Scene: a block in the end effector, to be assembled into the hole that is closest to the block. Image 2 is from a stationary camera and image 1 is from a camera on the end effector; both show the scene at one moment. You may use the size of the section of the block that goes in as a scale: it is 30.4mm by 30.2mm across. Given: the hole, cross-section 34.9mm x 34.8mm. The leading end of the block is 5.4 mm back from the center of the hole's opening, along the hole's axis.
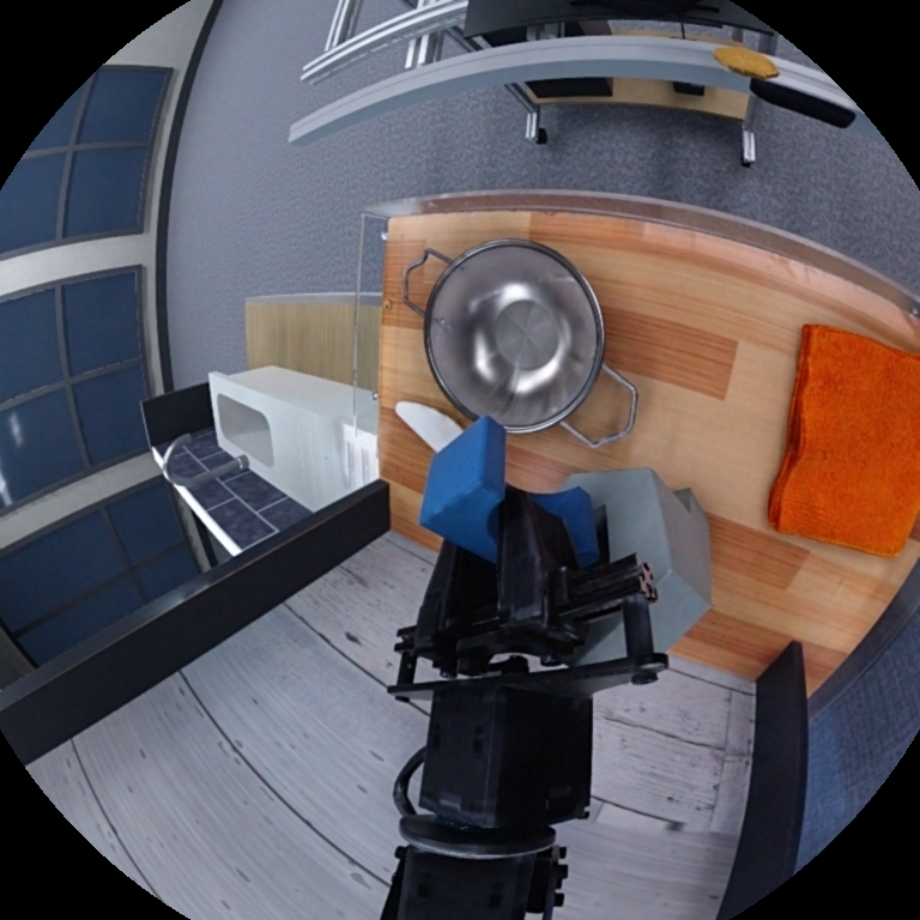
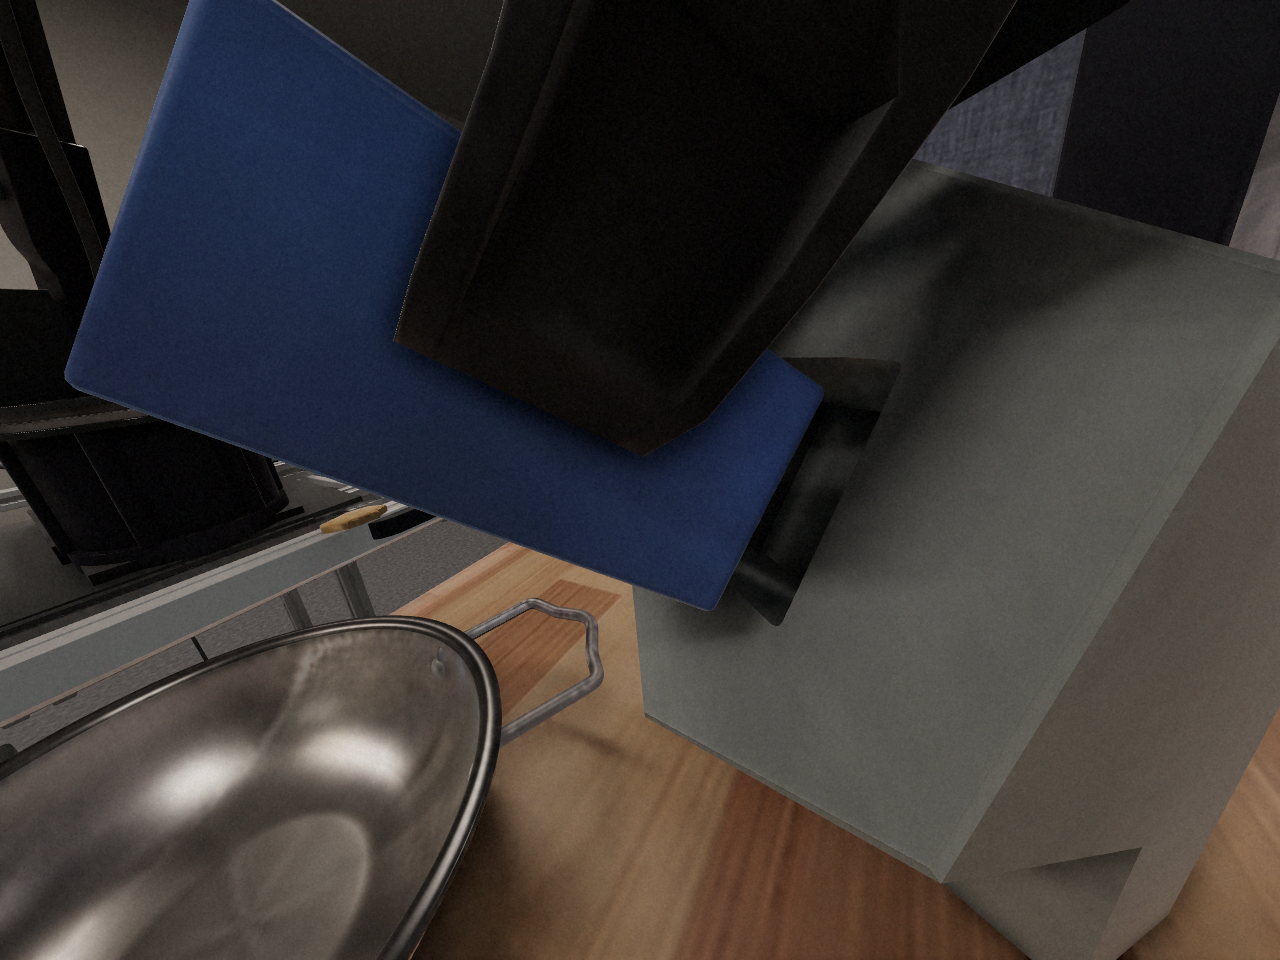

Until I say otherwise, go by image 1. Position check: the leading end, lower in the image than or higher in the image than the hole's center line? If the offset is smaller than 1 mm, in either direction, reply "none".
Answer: higher
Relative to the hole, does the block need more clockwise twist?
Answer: Yes.
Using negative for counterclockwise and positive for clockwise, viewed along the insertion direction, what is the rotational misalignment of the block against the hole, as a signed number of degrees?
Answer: -2°
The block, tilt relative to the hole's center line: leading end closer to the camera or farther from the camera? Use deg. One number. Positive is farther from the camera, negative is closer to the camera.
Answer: +6
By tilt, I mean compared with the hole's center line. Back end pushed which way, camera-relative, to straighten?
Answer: Away from the camera.
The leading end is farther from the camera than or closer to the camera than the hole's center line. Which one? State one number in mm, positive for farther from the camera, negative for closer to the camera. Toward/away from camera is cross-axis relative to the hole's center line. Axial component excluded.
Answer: +2.8
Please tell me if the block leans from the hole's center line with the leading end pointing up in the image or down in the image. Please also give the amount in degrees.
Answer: 2° up
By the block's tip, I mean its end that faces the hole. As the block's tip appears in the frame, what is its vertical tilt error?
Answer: Tip tilted up
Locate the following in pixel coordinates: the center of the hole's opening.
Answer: (573, 554)
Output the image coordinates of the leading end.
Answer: (565, 540)
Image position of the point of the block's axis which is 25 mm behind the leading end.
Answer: (525, 514)
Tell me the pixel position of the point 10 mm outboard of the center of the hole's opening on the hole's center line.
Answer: (557, 543)
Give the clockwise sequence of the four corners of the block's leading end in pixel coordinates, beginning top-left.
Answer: (534, 524), (591, 494), (602, 559), (537, 585)
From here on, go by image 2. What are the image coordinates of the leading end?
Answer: (715, 477)
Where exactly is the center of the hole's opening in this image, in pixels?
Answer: (754, 464)
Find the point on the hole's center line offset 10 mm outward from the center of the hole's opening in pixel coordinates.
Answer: (702, 444)
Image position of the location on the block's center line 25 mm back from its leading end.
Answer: (564, 401)
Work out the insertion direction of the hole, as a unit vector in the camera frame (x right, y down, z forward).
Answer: [0.87, 0.28, 0.40]
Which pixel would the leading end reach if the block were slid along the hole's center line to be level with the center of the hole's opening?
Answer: (743, 487)
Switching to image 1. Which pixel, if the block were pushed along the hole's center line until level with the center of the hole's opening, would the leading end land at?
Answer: (573, 546)
